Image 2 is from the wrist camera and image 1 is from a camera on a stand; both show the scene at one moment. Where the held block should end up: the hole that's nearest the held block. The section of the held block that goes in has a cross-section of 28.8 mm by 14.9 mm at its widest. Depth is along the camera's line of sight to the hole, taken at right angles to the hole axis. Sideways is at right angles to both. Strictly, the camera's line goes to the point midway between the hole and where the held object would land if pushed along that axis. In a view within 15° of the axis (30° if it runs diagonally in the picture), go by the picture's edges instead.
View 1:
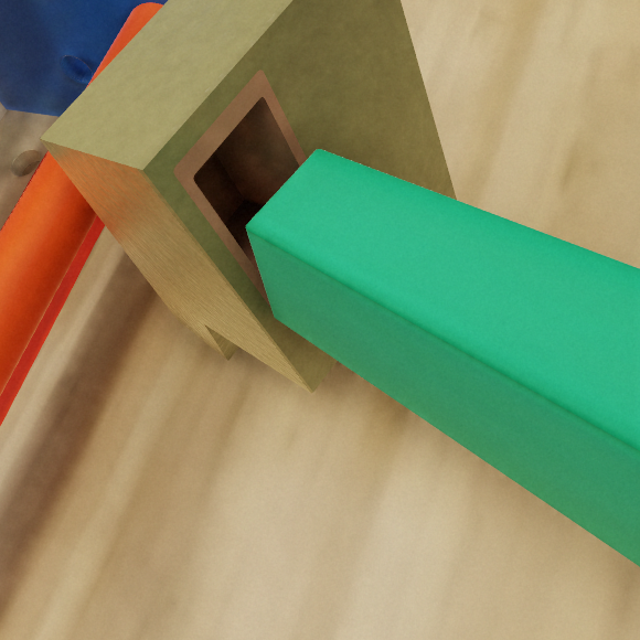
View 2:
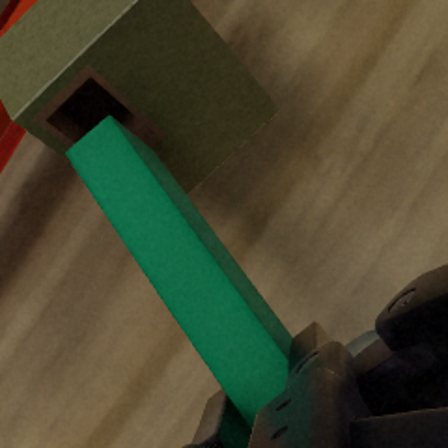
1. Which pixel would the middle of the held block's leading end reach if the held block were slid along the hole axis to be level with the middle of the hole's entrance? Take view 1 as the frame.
[269, 234]

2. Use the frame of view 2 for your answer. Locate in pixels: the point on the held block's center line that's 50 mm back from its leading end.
[218, 303]

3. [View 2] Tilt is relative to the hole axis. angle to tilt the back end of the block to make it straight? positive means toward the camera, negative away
+15°

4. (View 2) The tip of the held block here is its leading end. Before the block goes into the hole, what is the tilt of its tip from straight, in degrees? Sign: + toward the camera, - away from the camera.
+15°

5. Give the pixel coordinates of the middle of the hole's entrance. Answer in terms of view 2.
[102, 127]

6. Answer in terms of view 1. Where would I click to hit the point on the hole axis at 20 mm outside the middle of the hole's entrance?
[403, 243]

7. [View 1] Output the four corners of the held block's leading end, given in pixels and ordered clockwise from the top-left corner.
[317, 145], [328, 255], [272, 317], [242, 225]

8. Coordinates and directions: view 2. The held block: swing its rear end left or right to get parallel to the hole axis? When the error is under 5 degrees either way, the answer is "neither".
neither

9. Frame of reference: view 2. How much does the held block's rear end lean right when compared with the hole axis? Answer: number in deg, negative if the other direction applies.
+1

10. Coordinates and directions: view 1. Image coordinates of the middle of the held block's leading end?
[292, 242]

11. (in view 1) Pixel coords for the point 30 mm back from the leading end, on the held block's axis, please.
[534, 375]

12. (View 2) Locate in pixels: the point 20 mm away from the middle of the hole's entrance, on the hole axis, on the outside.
[134, 173]

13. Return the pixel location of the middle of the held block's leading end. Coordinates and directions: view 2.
[111, 151]

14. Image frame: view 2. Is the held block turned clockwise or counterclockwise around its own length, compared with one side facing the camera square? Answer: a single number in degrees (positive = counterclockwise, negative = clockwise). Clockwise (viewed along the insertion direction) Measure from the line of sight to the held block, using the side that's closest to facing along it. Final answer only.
+10

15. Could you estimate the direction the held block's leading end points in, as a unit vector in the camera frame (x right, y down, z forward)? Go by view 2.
[-0.53, -0.71, 0.46]

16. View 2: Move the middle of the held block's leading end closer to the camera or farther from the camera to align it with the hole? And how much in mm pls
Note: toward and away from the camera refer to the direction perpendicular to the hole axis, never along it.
closer, 4.9 mm

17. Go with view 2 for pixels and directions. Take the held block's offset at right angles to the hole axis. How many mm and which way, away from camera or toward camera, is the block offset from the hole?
4.9 mm away from the camera.

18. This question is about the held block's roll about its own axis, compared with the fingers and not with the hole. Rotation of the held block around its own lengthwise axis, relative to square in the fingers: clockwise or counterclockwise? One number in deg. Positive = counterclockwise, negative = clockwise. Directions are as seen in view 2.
-1

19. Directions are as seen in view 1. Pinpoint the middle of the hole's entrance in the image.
[269, 204]

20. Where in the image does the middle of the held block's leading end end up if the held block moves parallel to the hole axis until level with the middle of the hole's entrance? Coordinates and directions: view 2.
[105, 142]

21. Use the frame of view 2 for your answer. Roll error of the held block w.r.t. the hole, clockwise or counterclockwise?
clockwise

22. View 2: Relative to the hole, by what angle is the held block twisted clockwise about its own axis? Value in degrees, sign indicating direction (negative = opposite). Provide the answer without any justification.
+2
